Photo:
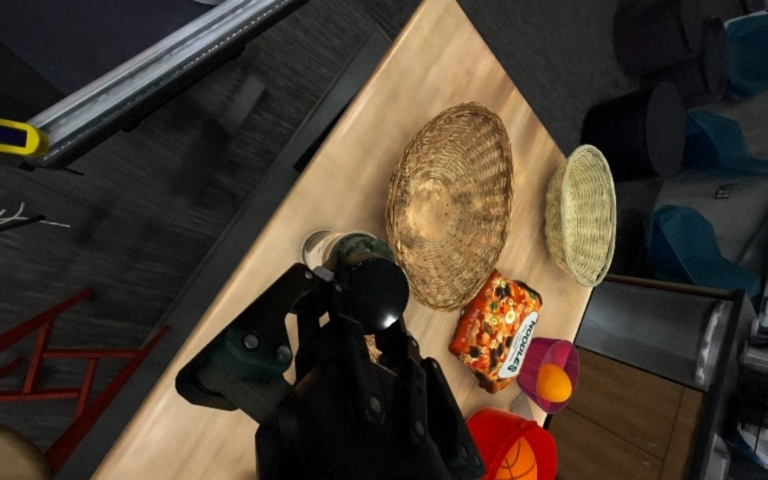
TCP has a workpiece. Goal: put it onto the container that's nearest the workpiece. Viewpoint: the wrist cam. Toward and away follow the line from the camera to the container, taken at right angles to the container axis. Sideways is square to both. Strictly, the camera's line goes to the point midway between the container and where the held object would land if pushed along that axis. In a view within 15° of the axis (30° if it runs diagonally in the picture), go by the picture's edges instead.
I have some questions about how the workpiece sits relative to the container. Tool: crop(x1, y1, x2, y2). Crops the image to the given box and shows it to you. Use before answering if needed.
crop(290, 190, 450, 350)
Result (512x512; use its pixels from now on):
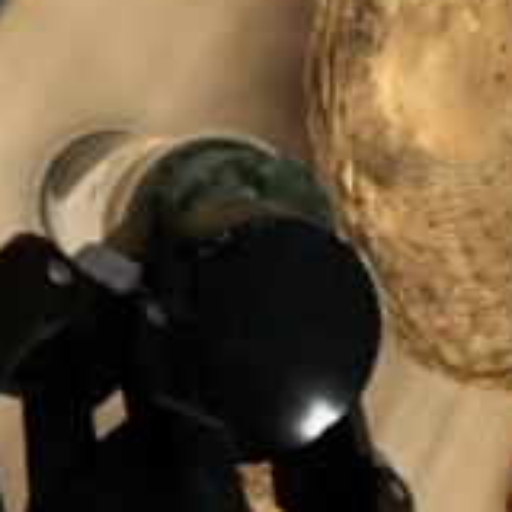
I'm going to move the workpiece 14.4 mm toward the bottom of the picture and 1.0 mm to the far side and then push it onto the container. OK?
No. That move goes the wrong way. Swing the workpiece's back end 8.5° toward the top of the picture and 2.2° to the far side, pivoting on its leading end. Shift the workpiece 14.4 mm toward the top of the picture and 1.0 mm to the far side. Then push it straight on.
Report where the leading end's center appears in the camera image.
(236, 312)
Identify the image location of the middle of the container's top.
(255, 246)
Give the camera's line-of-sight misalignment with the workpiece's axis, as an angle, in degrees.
26.7°
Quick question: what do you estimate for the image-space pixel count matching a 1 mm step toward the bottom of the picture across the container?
4.6
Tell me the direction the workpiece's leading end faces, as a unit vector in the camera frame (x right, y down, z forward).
[-0.38, -0.17, 0.91]
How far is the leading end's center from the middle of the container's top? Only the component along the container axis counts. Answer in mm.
5.4 mm
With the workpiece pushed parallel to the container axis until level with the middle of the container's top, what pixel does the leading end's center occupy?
(226, 307)
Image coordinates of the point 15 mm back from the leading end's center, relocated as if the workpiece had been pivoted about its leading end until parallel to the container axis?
(267, 327)
